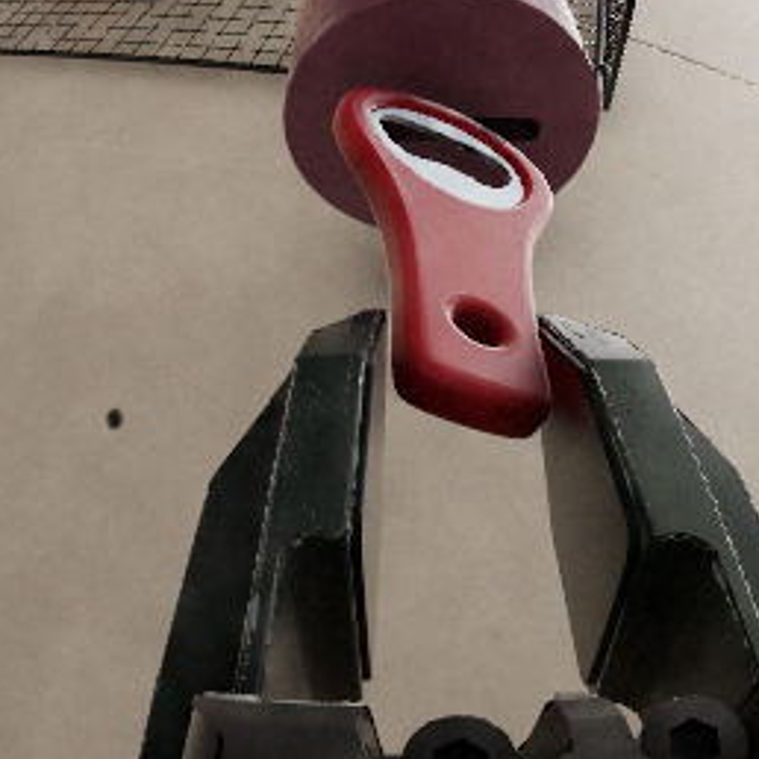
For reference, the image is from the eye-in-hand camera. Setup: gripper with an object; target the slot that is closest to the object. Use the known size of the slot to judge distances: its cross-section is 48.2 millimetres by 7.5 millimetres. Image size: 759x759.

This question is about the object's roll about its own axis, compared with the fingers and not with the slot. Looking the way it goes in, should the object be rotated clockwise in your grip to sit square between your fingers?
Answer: No

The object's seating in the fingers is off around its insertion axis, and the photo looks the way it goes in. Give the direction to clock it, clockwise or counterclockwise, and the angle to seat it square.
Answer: counterclockwise, 25°

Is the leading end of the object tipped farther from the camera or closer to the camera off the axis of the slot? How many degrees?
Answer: 17° farther

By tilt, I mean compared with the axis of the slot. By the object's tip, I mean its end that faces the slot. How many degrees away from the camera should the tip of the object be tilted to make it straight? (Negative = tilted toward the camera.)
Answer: -17°

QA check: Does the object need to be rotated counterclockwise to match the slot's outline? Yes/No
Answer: Yes

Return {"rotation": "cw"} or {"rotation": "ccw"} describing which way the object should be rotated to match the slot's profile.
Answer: {"rotation": "ccw"}

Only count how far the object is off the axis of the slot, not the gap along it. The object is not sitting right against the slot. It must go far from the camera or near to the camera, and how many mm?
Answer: Far from the camera, by 10.6 mm.

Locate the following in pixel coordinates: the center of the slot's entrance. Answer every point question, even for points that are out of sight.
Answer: [443, 128]

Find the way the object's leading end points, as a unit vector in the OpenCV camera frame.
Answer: [0.01, -0.54, 0.84]

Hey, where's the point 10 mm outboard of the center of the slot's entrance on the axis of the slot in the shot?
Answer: [446, 155]

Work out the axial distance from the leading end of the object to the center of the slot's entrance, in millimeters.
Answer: 7.7

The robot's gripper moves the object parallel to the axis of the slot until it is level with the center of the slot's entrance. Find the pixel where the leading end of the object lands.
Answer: [437, 94]

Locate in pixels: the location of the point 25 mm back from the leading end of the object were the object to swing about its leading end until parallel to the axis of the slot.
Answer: [447, 188]
